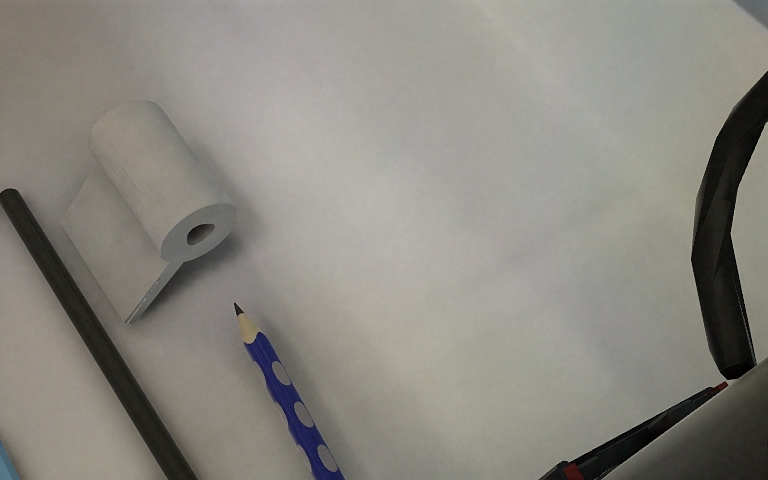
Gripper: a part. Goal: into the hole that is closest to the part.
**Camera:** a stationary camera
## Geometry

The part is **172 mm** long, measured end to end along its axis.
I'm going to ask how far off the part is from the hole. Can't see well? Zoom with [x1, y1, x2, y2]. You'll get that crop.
[140, 220, 340, 420]
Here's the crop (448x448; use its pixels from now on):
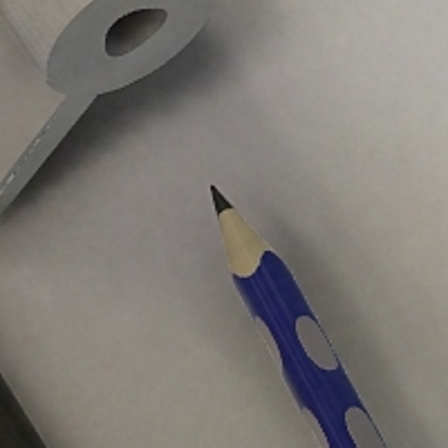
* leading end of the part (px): (211,185)
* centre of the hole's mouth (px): (133,30)
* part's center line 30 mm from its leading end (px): (311,372)
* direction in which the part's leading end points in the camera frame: [-0.50, -0.74, 0.45]
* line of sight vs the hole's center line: 62°
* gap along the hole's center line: 21.4 mm
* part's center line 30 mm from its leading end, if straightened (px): (336,363)
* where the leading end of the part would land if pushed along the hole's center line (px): (128,67)
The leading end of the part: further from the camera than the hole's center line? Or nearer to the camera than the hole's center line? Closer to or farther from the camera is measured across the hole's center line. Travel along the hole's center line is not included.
further
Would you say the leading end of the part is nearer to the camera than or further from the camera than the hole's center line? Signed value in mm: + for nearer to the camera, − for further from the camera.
-7.9
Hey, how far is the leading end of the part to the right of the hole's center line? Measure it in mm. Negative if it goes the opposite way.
-3.4
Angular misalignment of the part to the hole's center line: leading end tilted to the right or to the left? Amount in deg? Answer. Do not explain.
right, 6°
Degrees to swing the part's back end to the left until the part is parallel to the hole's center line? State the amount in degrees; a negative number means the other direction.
-6
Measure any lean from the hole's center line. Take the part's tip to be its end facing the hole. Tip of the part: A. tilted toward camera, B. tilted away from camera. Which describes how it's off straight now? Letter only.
B
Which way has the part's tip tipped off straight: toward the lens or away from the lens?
Away from the lens, by 5°.
